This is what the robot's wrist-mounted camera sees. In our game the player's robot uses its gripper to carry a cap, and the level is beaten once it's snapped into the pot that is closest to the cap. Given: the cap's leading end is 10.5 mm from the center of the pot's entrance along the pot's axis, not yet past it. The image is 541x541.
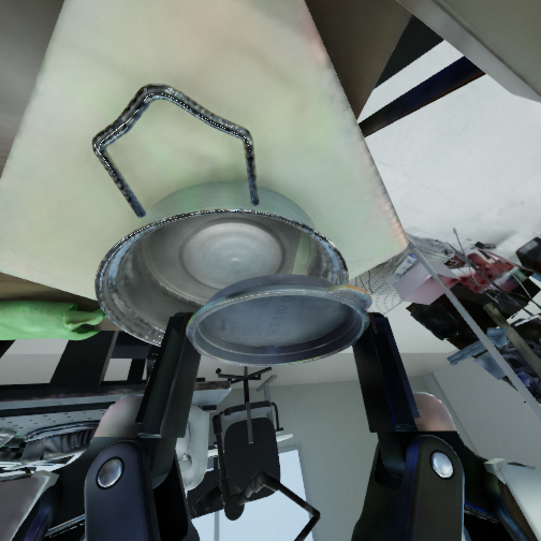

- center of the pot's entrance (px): (237, 308)
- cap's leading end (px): (278, 319)
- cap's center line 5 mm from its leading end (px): (279, 330)
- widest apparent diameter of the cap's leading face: 151 px
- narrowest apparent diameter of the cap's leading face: 72 px
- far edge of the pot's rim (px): (247, 350)
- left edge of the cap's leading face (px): (203, 323)
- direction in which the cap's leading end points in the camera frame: [-0.08, -0.80, 0.60]
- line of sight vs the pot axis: 58°
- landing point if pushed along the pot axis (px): (274, 297)
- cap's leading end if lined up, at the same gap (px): (238, 330)
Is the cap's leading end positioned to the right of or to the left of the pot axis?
right
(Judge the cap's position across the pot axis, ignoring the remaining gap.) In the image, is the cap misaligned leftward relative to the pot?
No
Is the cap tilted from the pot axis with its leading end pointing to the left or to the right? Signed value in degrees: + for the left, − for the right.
-5
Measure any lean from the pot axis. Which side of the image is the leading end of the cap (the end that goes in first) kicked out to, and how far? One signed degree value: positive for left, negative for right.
-5°
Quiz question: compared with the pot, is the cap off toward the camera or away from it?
Toward it
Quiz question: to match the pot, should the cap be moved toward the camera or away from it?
Away from it
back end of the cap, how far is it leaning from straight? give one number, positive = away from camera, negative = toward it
+2°
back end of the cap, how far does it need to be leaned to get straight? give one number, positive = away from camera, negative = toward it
-2°
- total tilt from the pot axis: 5°
